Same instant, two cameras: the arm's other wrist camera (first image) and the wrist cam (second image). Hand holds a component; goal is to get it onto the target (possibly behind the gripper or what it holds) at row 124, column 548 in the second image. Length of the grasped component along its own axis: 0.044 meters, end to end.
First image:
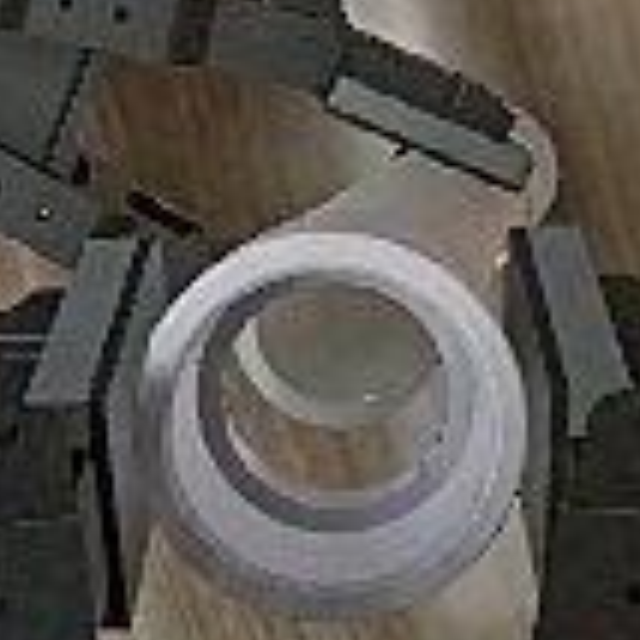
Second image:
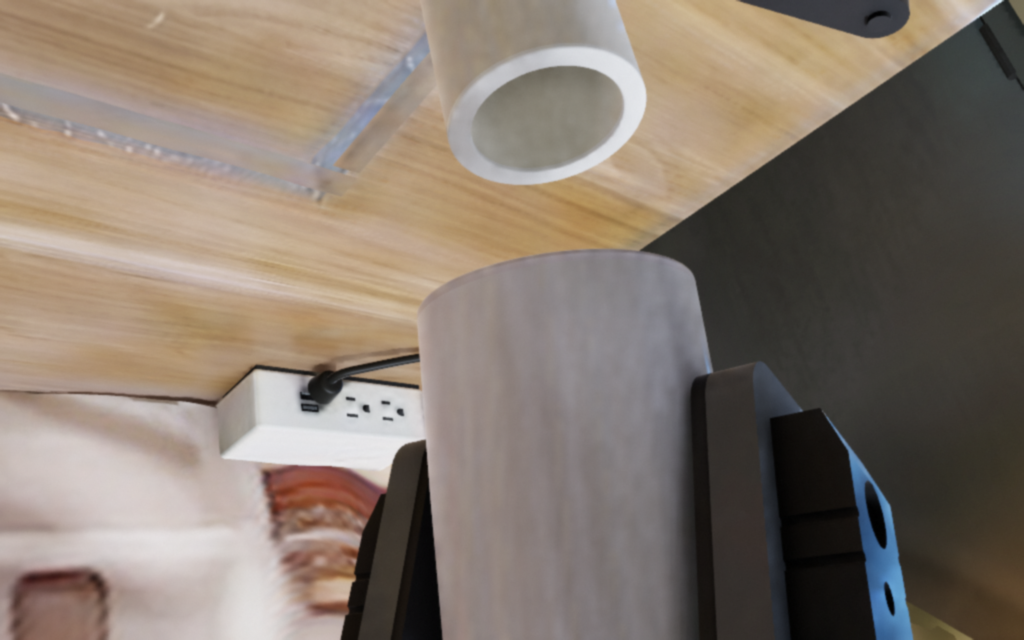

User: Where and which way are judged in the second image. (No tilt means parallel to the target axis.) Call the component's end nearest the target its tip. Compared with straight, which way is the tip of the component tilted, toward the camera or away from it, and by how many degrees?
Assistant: Toward the camera, 8°
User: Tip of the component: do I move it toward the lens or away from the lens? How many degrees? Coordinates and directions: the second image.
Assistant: Away from the lens, 8°
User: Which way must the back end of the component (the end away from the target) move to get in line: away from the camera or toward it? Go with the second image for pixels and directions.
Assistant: Toward it
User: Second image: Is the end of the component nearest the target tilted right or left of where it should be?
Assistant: right
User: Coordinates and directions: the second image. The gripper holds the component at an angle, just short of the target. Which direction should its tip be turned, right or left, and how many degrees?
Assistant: Left, 6 degrees
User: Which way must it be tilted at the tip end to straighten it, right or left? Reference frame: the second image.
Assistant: left
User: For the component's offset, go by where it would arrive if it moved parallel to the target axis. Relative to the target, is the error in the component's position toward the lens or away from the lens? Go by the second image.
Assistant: Away from the lens
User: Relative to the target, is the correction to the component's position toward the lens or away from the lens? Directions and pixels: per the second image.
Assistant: Toward the lens
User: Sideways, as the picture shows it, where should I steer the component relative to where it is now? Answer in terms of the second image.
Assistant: Further right
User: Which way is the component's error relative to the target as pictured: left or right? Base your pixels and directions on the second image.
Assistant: Left
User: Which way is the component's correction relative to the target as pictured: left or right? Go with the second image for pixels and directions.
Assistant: Right
